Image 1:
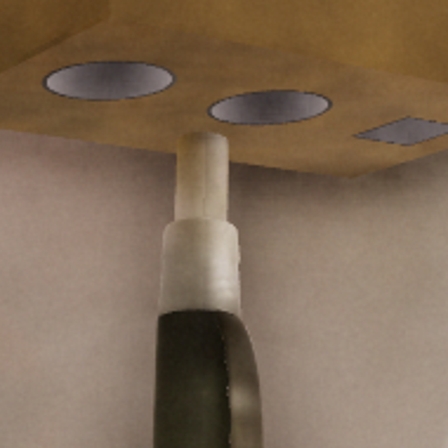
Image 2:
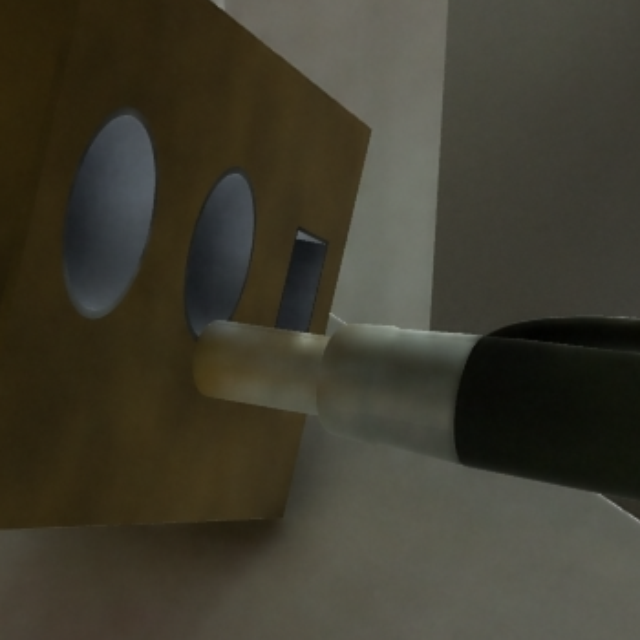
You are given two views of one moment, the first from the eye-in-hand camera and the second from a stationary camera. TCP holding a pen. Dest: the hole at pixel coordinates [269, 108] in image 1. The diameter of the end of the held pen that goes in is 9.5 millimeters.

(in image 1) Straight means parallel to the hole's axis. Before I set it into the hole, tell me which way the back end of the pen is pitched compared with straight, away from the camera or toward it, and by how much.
Toward the camera by 7°
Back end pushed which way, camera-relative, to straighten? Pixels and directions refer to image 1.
Away from the camera.
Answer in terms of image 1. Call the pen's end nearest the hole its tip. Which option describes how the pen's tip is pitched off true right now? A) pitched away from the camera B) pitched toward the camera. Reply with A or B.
A
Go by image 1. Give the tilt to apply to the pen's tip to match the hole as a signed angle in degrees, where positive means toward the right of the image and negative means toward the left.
-3°
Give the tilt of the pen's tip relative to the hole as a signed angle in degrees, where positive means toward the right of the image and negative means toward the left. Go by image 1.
+3°
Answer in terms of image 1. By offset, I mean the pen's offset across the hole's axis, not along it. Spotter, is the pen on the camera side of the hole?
No
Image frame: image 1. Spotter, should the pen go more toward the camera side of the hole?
Yes
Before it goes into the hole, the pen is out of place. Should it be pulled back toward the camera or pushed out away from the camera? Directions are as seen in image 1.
Pulled back
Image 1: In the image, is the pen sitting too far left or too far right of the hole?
Left
